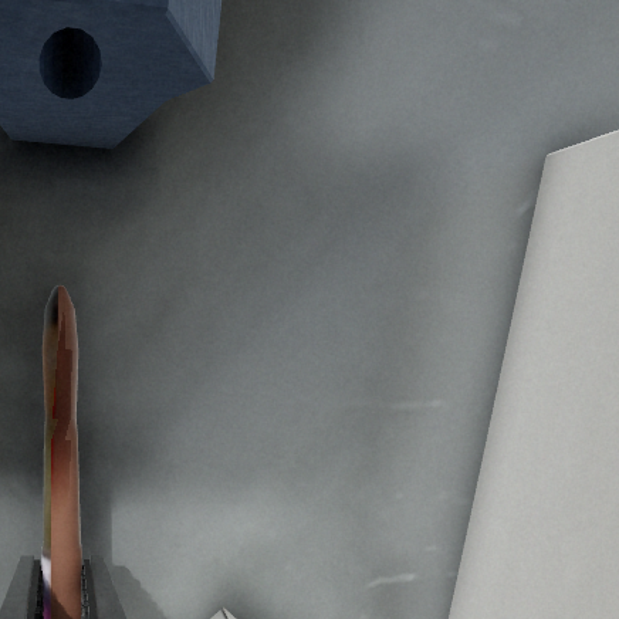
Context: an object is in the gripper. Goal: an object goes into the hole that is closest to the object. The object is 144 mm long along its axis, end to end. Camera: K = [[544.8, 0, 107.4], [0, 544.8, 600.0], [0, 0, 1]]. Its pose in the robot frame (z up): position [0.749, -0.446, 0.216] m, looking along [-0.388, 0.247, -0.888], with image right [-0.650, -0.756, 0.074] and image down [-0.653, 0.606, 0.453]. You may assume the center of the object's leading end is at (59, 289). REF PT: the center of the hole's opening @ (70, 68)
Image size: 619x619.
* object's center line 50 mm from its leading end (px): (61, 479)
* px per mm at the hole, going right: 4.9
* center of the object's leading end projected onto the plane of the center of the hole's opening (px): (61, 96)
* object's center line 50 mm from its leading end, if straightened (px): (58, 476)

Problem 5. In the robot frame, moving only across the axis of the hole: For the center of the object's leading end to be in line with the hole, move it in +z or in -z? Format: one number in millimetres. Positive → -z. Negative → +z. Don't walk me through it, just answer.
-16.1

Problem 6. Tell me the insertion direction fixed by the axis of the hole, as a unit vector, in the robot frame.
[0.73, -0.69, 0.00]

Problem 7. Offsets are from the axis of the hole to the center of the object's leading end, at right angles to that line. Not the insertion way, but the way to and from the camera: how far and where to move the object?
16.1 mm closer to the camera

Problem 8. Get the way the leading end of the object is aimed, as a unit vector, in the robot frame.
[0.74, -0.67, -0.06]

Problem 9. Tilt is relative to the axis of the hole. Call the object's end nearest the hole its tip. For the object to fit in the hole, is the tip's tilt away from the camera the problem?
Yes

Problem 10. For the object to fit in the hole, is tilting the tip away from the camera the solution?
No

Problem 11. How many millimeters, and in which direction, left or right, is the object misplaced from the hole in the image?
1.9 mm, left

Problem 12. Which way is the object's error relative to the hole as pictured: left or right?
Left

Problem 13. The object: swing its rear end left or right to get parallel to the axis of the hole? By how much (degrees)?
left, 1.1°

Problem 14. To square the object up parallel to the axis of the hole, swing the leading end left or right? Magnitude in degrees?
right, 1.1°
